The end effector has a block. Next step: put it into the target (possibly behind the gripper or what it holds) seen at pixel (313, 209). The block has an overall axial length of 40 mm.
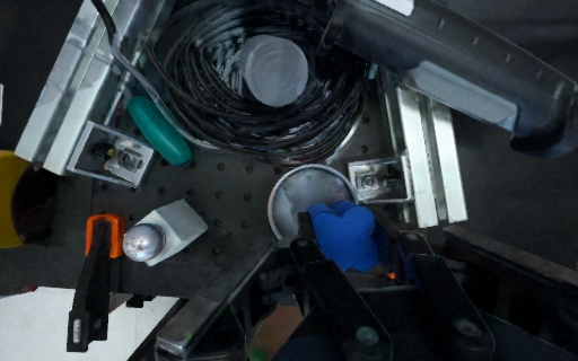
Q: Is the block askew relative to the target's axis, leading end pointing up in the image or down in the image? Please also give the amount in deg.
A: down, 0.9 degrees
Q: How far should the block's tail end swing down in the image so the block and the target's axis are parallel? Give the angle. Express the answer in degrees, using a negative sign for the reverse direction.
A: 0.9
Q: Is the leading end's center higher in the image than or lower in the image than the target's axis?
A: lower
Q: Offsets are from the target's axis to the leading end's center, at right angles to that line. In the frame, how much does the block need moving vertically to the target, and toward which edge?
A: 12.4 mm, toward the top edge
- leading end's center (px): (332, 228)
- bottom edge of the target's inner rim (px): (313, 250)
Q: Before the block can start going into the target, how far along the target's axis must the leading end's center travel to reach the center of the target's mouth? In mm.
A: Can't tell exactly when looking along the axis: about 1 to 21 mm. A side view would help.
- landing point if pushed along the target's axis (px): (331, 226)
